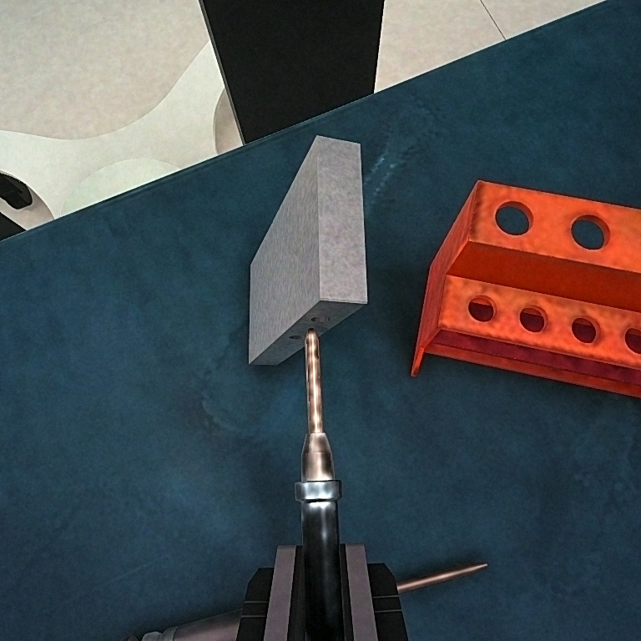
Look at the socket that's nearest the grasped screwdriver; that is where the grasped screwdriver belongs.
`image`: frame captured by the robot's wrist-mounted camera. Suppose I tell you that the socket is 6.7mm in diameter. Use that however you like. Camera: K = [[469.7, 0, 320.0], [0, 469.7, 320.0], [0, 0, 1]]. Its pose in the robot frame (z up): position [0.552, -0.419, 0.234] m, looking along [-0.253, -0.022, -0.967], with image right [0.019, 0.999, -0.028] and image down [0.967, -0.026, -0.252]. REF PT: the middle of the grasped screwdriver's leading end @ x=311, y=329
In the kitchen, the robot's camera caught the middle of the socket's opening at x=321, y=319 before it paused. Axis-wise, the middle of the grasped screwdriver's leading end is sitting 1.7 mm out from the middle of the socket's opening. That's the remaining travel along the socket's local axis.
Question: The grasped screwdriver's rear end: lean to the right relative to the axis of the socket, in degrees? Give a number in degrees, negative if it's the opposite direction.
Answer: 1.8
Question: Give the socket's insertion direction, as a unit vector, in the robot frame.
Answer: [-1.00, 0.00, 0.00]
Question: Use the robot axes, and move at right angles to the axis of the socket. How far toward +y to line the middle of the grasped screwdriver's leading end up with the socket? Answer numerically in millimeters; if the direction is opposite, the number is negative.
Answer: 3.5
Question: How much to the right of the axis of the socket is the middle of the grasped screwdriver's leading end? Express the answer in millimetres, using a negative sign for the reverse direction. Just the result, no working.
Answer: -3.3
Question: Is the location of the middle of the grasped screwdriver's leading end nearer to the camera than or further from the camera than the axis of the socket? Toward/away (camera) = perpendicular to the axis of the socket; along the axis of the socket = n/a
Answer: further
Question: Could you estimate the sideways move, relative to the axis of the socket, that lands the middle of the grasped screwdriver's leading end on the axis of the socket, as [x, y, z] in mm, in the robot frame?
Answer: [0.0, 3.5, 5.9]
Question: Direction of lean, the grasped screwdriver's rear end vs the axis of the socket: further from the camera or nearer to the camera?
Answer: nearer
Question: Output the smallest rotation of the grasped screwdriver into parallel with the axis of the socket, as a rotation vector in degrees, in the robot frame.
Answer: [0, 5, -2]
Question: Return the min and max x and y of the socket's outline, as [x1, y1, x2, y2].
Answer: [310, 316, 331, 322]
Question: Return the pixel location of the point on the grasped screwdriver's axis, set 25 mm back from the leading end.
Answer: x=314, y=404
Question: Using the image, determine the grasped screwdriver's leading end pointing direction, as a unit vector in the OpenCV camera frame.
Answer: [-0.05, -0.94, 0.34]
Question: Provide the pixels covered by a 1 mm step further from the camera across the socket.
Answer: 0.8
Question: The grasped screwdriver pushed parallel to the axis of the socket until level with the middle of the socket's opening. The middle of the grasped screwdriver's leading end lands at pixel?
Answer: x=311, y=324
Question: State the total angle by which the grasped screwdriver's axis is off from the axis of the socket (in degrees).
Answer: 5.5
